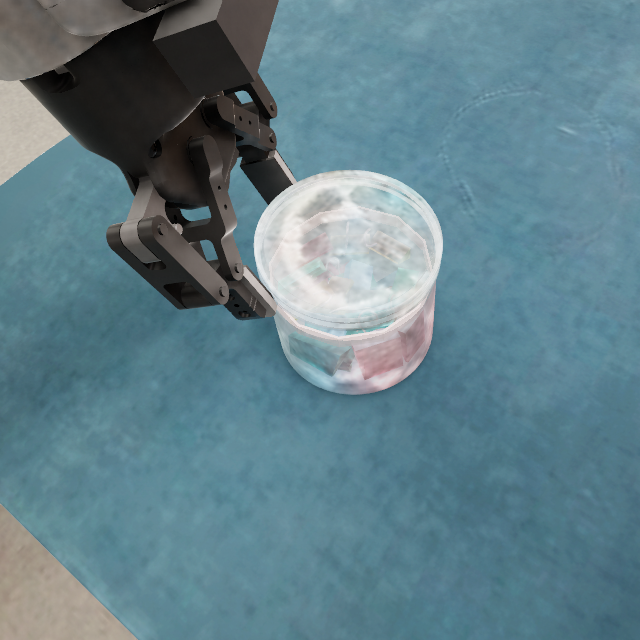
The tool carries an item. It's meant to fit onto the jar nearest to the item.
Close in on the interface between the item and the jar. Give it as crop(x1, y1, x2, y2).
crop(230, 100, 500, 370)
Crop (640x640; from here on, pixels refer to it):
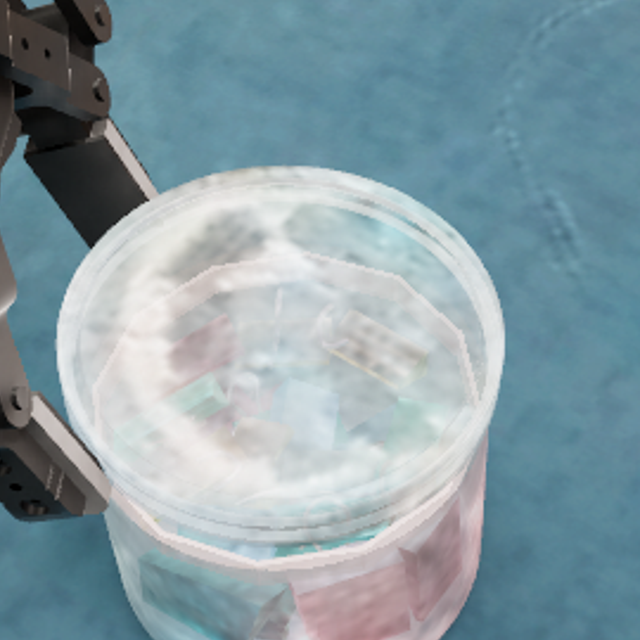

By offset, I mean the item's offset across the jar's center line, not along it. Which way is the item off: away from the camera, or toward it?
away

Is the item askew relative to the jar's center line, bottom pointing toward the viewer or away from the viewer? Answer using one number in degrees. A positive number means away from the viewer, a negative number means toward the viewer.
1

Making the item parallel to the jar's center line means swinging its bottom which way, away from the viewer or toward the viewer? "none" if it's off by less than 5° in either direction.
none

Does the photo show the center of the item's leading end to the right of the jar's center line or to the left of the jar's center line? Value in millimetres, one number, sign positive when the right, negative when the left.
-0.1
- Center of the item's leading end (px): [279, 361]
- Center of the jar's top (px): [284, 399]
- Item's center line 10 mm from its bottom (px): [279, 334]
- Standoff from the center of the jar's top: 12.5 mm
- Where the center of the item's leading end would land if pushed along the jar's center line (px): [283, 394]
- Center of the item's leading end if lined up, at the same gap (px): [280, 366]
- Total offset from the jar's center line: 1.5 mm
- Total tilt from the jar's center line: 3°
